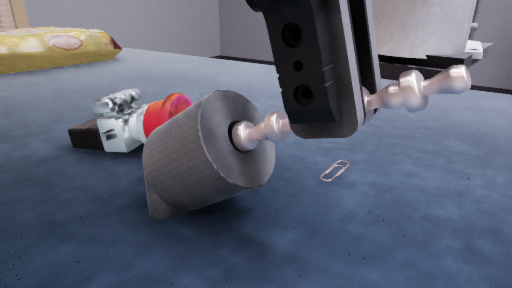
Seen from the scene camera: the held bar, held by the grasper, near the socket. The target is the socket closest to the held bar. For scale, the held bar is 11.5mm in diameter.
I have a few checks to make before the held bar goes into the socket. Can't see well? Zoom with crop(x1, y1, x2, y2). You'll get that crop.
crop(210, 90, 310, 190)
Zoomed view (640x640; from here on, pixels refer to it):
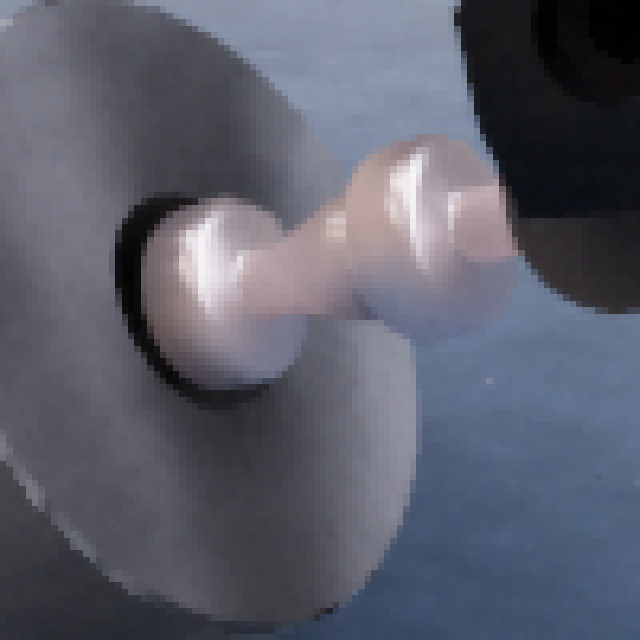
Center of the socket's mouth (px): [199, 301]
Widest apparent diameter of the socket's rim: 231 px
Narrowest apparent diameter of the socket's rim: 145 px
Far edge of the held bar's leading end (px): [255, 274]
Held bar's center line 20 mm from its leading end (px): [460, 231]
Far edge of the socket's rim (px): [262, 270]
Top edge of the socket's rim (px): [147, 197]
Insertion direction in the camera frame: [-0.72, 0.33, 0.61]
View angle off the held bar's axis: 48 degrees
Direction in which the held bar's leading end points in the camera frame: [-0.75, 0.18, 0.64]
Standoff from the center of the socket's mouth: 2 mm
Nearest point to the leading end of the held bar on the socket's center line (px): [225, 289]
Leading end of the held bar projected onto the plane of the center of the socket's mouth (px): [174, 313]
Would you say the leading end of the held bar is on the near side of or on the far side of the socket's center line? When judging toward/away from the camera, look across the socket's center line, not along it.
Near side
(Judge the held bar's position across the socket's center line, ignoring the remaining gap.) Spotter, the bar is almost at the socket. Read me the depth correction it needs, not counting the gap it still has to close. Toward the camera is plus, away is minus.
-3 mm
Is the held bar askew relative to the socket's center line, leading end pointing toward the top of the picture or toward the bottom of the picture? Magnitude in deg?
Up, 9 degrees
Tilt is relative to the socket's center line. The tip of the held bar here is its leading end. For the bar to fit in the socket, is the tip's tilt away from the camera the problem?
Yes
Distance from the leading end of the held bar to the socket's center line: 3 mm
